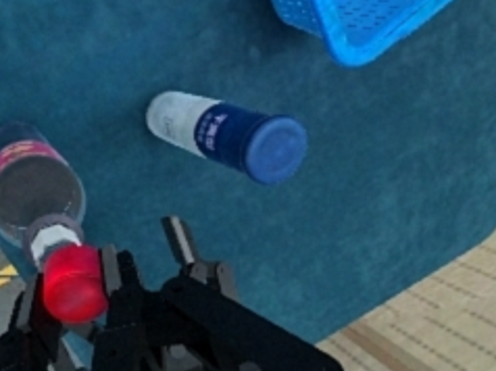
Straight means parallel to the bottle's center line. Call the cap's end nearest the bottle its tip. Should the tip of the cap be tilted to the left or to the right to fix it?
The tip should be tilted to the left.
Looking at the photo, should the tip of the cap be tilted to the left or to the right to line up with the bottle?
To the left.
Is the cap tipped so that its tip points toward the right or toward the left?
Its tip points toward the right.
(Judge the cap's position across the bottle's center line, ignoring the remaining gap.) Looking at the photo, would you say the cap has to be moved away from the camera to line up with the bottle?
No
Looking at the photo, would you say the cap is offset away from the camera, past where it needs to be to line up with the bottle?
Yes
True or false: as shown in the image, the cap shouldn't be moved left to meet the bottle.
False
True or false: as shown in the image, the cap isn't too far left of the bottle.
True
